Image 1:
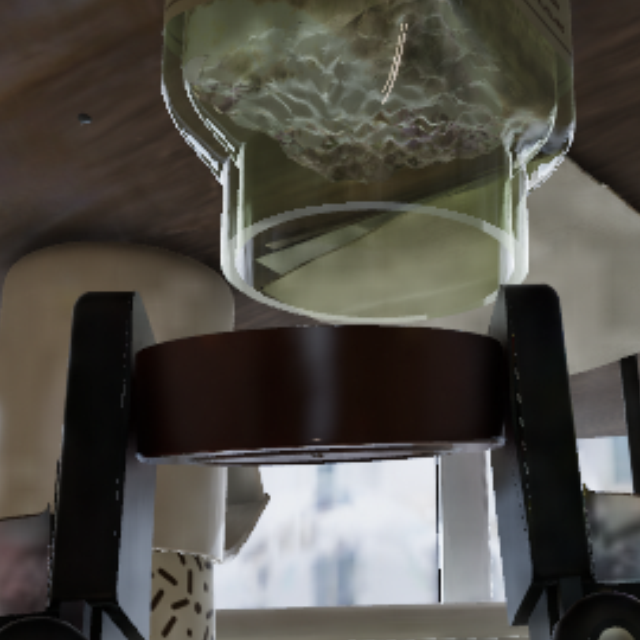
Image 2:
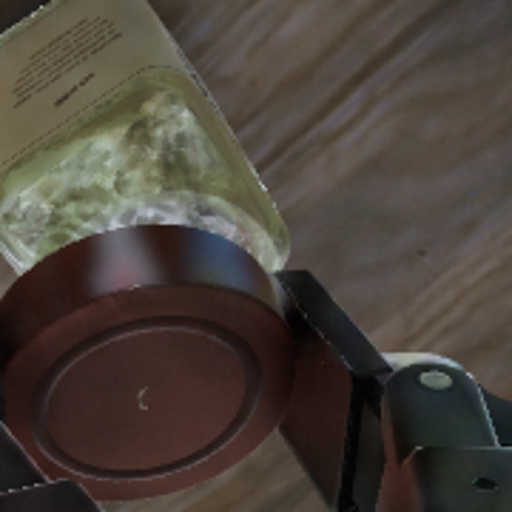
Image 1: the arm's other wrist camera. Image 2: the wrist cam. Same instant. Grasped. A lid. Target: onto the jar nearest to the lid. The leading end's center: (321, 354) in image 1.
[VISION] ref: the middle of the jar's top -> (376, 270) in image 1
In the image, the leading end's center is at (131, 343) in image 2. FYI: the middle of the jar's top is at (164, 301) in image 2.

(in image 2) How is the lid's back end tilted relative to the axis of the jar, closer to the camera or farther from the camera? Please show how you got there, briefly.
Leading end at (131, 343)
10 mm back along its center line: (143, 392)
If it were straight, that would be at (141, 382)
The difference has a component of 11.0 px farther from the camera
At about 5.64 px/mm, that's 11.0 / 5.64 = 2.0 mm
Its back end leans asin(2.0 / 10) = 12° that way, so its leading end points closer to the camera
=> Farther
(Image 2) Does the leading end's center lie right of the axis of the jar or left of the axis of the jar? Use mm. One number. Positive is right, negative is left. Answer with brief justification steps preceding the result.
Leading end at (131, 343), jar at (164, 301)
Gap along the axis ≈ 11.2 mm
Pushed straight on, it lands at (121, 304)
Its miss has a component of 41.4 px left
Scale that way ≈ 6.4 px/mm
Offset = 41.4 / 6.4 = 6.5 mm
=> -6.5
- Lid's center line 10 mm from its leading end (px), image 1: (324, 435)
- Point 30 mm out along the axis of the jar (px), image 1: (375, 505)
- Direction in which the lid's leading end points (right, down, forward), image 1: [-0.05, -0.99, 0.10]
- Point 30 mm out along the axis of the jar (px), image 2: (200, 416)
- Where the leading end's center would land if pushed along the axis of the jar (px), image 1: (322, 269)
